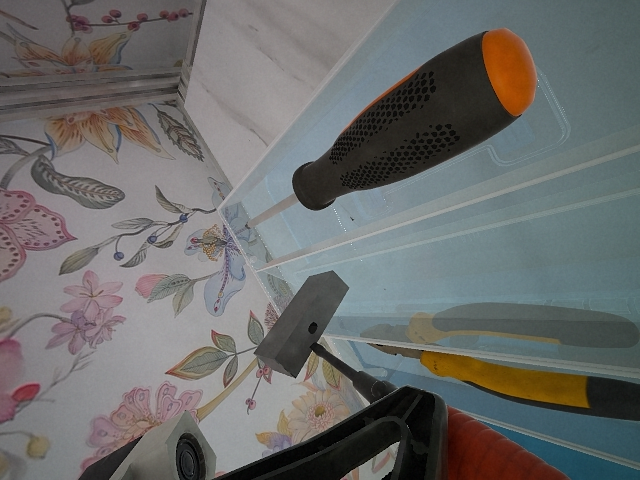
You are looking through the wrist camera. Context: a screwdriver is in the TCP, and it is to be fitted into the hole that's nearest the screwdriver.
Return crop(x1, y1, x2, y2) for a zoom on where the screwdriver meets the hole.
crop(280, 300, 380, 400)
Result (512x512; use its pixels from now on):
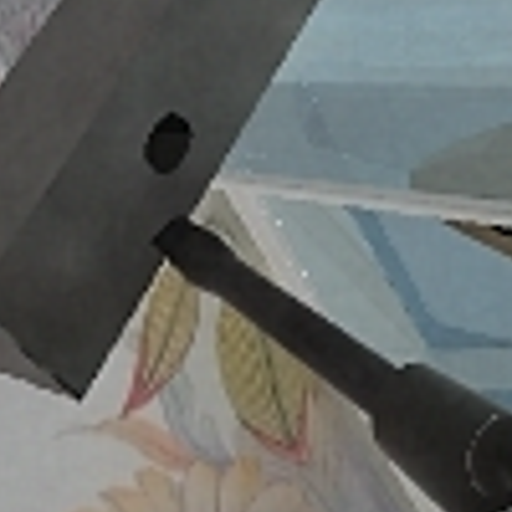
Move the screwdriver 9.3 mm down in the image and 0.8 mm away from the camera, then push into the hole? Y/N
No. That move goes the wrong way. Tilt the screwdriver's tail end 12.3° up in the image and 6.1° away from the camera, pivoting on its leading end. Move the screwdriver 9.3 mm up in the image and 0.8 mm away from the camera. Then push it straight in.
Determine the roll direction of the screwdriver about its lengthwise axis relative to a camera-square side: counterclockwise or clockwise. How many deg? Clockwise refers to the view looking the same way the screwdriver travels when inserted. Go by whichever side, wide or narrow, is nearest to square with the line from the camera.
Hard to tell from this view: somewhere between 39.0° clockwise and 10.0° clockwise. I'd look again from closer, or from another side.
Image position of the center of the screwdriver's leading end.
(164, 229)
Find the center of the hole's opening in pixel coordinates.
(168, 143)
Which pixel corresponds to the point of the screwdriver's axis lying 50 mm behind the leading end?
(417, 416)
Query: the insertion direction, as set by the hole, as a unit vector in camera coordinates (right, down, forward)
[-0.55, 0.24, 0.80]
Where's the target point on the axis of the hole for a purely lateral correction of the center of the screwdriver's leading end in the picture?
(178, 143)
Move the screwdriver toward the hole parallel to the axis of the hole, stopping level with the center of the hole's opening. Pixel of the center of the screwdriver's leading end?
(154, 228)
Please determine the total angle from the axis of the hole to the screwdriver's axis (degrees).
13.7°
